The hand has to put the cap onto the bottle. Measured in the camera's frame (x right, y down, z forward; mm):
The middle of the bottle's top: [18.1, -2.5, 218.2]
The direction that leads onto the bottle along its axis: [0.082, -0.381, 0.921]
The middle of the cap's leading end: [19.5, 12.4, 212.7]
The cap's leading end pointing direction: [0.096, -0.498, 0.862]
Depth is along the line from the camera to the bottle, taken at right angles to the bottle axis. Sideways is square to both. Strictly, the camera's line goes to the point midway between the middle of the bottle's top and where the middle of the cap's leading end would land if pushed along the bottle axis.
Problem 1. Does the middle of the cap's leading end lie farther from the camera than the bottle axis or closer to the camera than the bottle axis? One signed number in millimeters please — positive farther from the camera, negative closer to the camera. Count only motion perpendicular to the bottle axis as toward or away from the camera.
11.8
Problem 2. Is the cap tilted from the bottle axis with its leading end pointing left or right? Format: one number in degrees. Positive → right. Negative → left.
1
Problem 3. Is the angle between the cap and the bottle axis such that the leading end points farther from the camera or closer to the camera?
closer
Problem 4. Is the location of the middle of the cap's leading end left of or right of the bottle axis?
right
